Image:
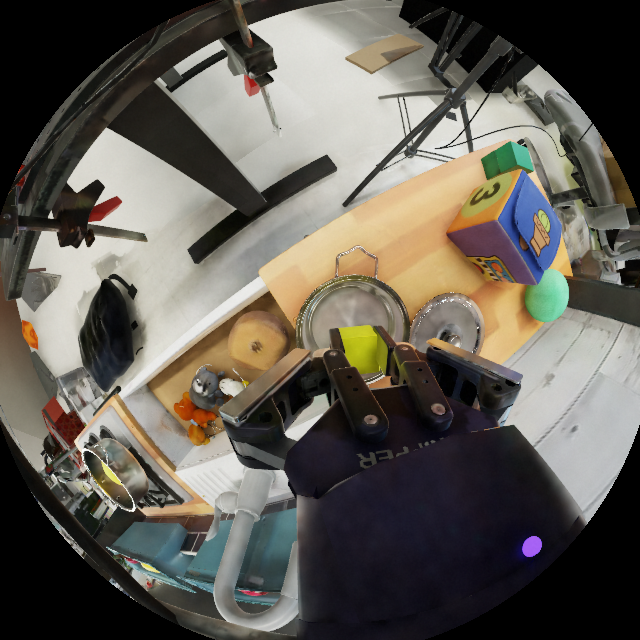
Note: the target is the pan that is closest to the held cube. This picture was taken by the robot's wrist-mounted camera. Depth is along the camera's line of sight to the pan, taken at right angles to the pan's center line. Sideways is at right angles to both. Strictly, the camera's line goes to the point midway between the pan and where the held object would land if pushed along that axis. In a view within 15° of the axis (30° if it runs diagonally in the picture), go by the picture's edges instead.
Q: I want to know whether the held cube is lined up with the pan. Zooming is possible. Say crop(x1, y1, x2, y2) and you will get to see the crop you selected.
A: crop(290, 240, 510, 460)
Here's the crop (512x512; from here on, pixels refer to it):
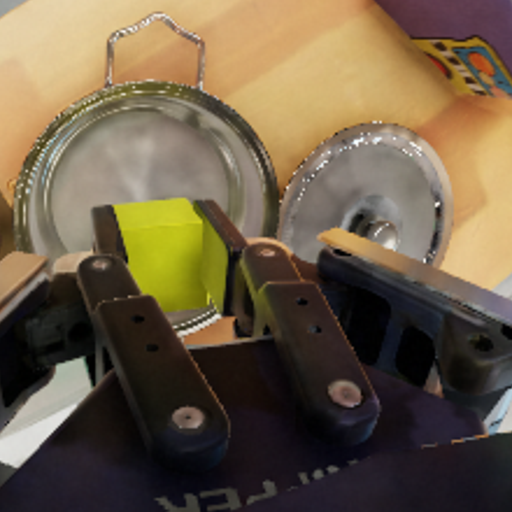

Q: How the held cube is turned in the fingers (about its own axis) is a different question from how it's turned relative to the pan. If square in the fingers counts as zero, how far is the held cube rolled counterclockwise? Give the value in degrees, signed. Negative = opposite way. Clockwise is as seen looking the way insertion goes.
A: +2

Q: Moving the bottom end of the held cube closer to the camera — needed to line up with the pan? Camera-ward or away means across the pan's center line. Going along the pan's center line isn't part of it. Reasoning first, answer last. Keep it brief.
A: Leading end at (147, 240), pan at (150, 219)
Gap along the axis ≈ 10.0 mm
Pushed straight in, it lands at (143, 233)
Its miss has a component of 9.5 px farther from the camera
Scale that way ≈ 2.62 px/mm
Offset = 9.5 / 2.62 = 3.6 mm
So: Yes

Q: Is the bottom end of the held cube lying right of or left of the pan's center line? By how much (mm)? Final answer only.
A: 4.2 mm left

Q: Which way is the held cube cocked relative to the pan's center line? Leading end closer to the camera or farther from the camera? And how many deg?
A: 4 degrees closer

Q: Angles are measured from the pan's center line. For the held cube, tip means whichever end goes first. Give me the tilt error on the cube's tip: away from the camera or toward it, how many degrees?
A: Toward the camera, 4°

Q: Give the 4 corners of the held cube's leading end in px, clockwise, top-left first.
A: (102, 205), (187, 196), (188, 274), (108, 283)

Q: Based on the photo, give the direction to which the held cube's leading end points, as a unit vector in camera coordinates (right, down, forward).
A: [-0.03, -0.25, 0.97]
